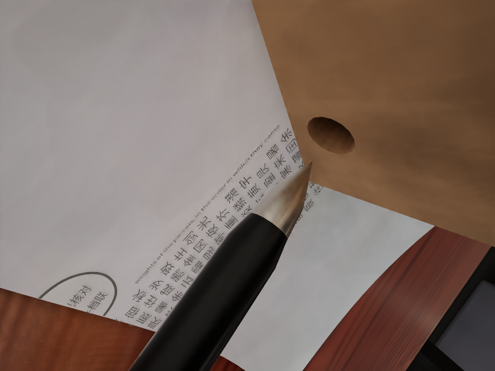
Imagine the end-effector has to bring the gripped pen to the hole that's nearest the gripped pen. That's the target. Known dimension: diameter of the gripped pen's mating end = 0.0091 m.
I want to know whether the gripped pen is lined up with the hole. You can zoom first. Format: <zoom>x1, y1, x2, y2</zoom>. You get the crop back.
<zoom>150, 60, 370, 280</zoom>
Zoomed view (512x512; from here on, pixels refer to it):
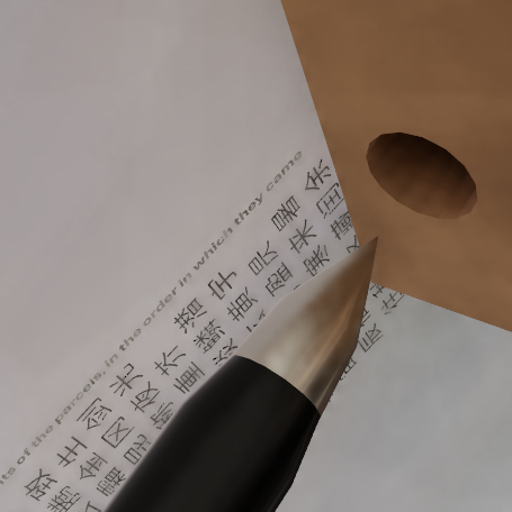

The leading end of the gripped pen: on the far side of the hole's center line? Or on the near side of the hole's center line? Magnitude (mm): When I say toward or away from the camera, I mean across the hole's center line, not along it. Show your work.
Leading end at [378, 235], hole at [419, 177]
Gap along the axis ≈ 6.3 mm
Pushed straight in, it lands at [416, 178]
Its miss has a component of 2.7 px to the far side
Scale that way ≈ 7.04 px/mm
Offset = 2.7 / 7.04 = 0.4 mm
Final answer: 0.4 mm to the far side

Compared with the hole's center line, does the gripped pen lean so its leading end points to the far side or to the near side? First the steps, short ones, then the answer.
If it were straight, the gripped pen would be seen about 61° from end-on
It's seen about 63° from end-on
Its back end leans 63 - 61 = 2° to the far side, so its leading end points to the near side
Final answer: Near side

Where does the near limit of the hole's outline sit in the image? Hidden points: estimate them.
[440, 146]

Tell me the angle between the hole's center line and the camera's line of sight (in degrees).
56

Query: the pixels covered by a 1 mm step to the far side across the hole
7.1

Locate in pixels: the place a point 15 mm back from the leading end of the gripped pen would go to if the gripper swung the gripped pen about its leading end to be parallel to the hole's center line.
[276, 388]
